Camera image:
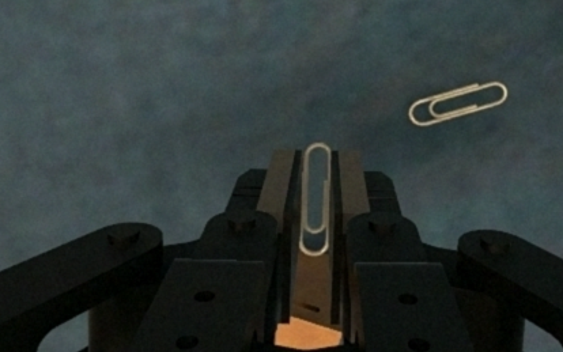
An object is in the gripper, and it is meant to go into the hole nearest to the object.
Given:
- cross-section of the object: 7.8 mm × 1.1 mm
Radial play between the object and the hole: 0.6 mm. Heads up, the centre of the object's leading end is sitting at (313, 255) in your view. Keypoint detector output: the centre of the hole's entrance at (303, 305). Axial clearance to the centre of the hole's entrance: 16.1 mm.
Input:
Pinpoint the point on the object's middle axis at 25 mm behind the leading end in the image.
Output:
(316, 157)
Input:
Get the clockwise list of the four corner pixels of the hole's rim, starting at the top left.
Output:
(287, 297), (320, 308), (319, 313), (286, 302)
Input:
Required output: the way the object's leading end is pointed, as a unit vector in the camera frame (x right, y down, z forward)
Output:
[-0.04, 0.98, 0.17]
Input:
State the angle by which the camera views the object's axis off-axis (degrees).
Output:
61°
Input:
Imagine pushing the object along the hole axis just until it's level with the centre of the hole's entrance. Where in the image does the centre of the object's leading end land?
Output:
(293, 314)
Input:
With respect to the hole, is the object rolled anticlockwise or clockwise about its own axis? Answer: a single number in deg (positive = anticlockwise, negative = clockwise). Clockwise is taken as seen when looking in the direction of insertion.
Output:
4
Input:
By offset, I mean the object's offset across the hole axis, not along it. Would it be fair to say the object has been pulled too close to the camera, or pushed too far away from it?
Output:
pulled
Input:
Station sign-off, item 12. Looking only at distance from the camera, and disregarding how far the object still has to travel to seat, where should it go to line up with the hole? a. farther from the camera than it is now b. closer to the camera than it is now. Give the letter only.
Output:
a
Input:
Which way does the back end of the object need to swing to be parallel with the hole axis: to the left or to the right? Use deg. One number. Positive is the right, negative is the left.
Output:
16
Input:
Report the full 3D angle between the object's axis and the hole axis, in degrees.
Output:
16°
